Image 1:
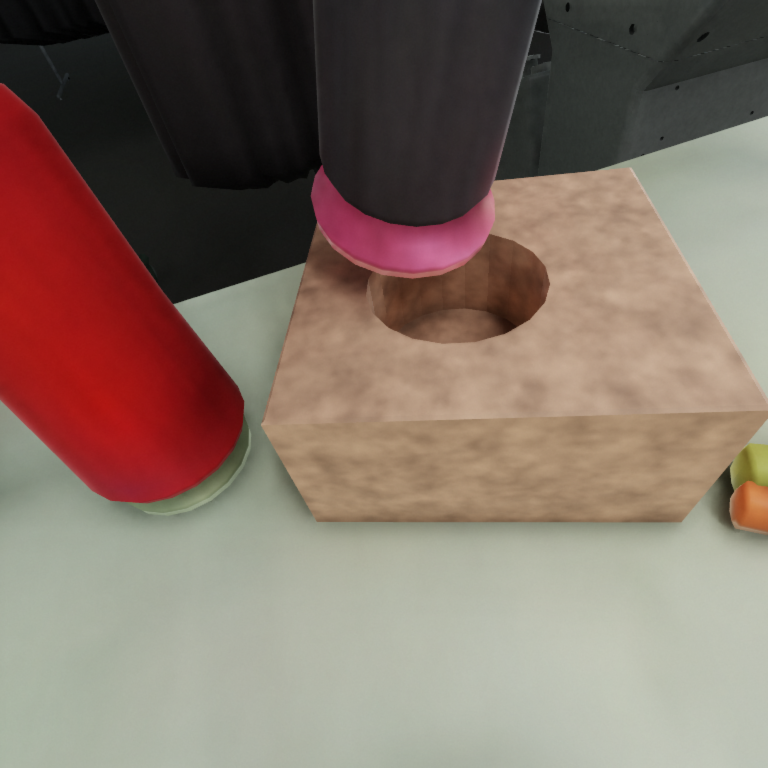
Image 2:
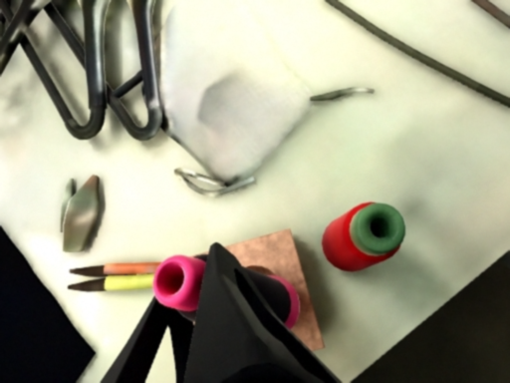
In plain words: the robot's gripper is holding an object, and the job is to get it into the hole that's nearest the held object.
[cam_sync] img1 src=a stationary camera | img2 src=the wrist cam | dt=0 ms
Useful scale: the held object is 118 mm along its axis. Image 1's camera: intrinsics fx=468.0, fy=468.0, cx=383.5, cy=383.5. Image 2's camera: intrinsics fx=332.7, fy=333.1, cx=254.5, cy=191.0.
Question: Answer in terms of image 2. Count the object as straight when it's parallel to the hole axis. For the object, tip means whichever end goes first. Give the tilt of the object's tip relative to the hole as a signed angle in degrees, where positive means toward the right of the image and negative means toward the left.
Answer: +16°
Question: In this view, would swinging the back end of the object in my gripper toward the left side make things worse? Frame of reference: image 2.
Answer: Yes
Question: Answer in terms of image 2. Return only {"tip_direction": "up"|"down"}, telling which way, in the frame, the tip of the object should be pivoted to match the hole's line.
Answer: {"tip_direction": "up"}
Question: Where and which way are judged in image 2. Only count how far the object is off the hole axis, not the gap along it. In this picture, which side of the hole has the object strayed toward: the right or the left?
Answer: It has strayed toward the right.
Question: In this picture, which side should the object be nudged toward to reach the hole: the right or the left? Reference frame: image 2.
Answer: It should be nudged toward the left.
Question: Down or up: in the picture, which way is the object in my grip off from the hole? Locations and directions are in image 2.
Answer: down
